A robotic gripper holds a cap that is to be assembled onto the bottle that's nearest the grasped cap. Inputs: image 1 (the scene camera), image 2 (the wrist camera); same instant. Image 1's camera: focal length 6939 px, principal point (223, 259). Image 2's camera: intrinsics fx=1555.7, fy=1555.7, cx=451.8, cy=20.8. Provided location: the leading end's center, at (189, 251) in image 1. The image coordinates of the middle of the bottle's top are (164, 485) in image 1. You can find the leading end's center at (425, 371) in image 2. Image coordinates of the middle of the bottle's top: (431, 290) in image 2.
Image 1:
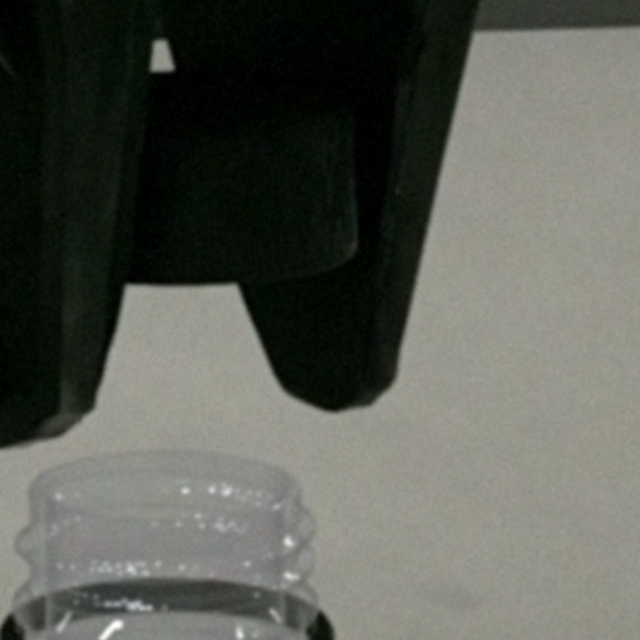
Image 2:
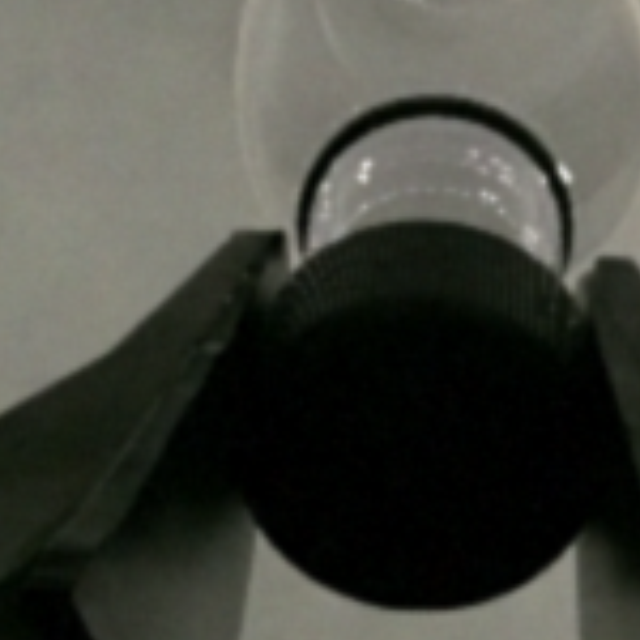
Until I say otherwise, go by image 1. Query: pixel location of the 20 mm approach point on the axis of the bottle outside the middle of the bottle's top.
(163, 271)

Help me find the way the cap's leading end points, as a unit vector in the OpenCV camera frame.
[0.01, 0.98, 0.21]

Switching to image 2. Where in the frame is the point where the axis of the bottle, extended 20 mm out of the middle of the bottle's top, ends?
(424, 394)

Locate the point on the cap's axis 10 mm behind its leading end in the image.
(419, 438)

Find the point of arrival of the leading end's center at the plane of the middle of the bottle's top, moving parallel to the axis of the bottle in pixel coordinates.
(433, 256)

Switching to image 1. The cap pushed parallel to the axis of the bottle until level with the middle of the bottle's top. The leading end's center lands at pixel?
(189, 495)

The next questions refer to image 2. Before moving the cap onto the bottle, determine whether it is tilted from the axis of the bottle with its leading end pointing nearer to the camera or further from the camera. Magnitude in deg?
Nearer, 2°

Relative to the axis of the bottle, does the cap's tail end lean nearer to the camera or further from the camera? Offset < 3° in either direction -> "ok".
ok

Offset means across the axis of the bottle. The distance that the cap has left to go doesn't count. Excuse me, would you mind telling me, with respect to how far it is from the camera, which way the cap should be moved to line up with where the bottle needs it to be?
Farther from the camera

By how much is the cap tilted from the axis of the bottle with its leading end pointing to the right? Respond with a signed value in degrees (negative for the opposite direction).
1

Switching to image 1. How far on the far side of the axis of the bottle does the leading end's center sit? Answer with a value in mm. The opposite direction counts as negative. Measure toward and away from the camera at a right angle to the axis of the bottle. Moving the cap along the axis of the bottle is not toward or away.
-3
